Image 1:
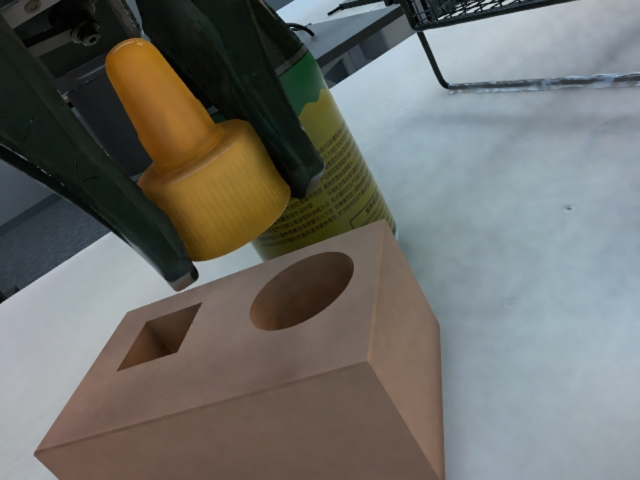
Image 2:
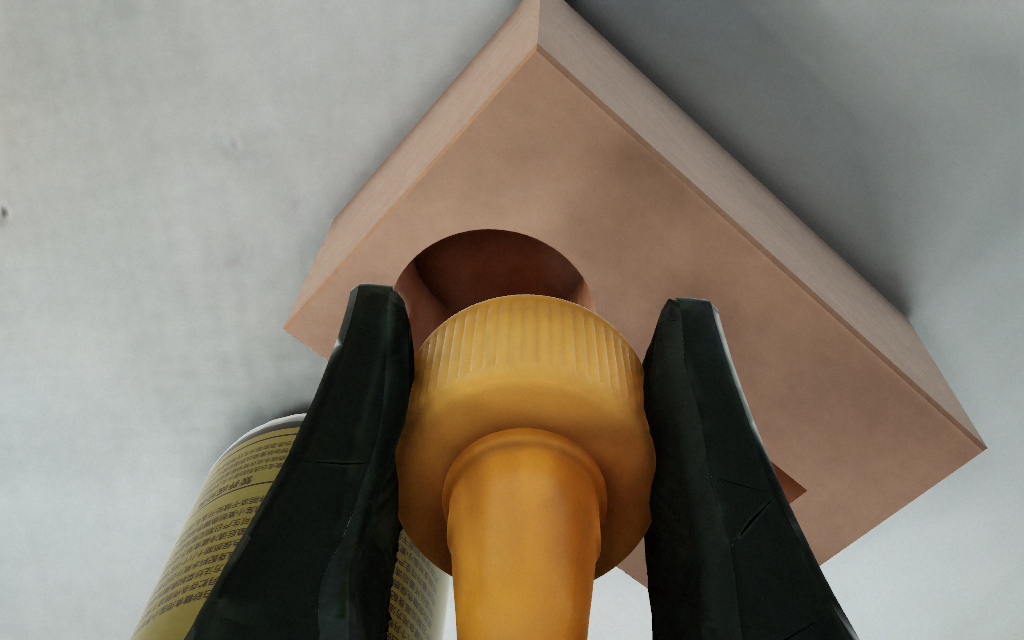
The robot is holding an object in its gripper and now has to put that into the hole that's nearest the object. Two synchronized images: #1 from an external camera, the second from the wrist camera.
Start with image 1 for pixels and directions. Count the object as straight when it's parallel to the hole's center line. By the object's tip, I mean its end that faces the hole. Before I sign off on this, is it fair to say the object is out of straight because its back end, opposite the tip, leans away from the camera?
No

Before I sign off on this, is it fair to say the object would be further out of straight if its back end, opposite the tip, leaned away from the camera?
No

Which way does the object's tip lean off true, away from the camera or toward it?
Away

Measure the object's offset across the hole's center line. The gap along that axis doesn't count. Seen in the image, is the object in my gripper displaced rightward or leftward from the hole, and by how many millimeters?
Leftward, 5 mm

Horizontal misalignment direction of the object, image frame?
left

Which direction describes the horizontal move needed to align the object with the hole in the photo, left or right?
Right

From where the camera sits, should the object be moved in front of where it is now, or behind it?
behind

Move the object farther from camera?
Yes

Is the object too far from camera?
No
